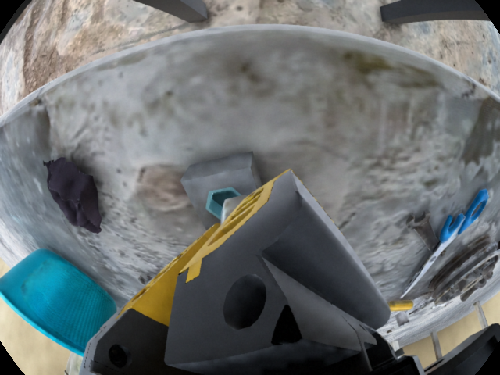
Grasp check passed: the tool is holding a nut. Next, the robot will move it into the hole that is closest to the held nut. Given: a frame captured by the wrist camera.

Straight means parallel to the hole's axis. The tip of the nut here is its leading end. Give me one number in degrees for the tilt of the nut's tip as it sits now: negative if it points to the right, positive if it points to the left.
+9°
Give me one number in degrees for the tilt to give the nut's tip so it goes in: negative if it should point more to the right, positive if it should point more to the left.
-9°
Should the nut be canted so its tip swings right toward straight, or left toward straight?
Right
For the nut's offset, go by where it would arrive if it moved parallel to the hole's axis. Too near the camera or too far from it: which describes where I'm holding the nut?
Too near the camera.
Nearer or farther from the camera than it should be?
nearer
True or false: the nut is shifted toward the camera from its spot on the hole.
True
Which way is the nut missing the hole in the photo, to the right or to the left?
It's missing it to the right.
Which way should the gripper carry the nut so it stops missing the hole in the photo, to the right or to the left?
It should carry it to the left.
